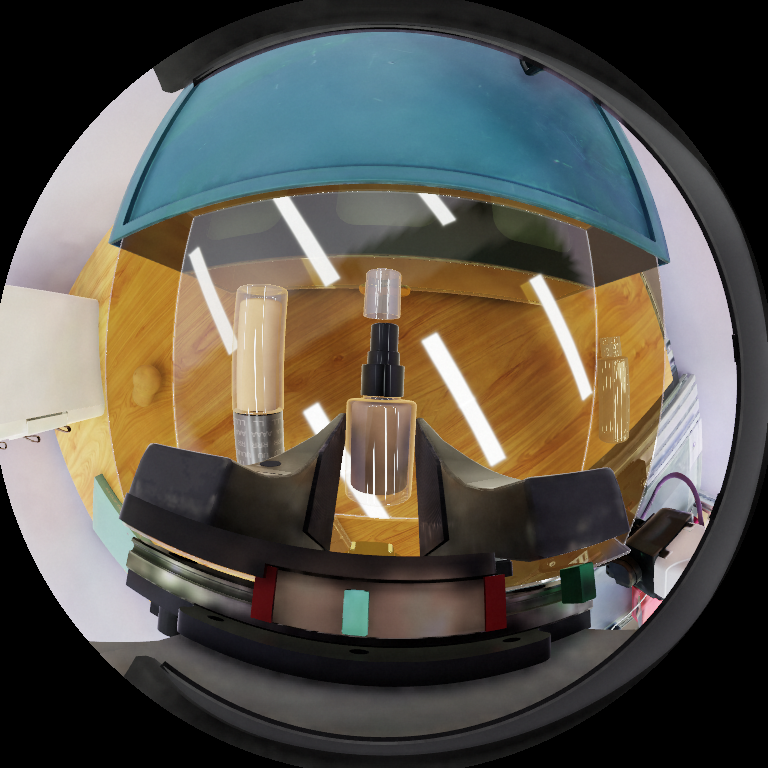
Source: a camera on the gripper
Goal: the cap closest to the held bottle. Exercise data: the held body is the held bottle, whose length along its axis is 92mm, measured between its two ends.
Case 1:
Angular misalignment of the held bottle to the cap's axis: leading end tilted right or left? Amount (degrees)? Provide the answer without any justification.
0.0°

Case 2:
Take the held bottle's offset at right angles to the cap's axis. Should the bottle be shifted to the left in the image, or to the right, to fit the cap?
It should be shifted to the left.

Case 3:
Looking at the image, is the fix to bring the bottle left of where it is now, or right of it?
The fix is to bring it left.

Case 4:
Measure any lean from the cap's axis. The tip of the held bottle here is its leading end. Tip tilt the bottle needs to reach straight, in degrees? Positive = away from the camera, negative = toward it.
-4.3°

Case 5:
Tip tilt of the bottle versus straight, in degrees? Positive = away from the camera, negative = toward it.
+4.3°

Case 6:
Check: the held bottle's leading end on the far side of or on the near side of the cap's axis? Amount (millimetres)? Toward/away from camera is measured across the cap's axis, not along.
Hard to tell from this view: somewhere between 4.0 mm to the near side and 9.0 mm to the far side. A closer look or another angle would help.
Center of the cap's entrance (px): (381, 316)
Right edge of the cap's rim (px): (398, 317)
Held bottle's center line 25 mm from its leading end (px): (383, 371)
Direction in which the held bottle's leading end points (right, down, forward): [0.04, -1.00, 0.00]
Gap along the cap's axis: 4.4 mm
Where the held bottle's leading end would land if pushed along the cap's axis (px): (385, 317)
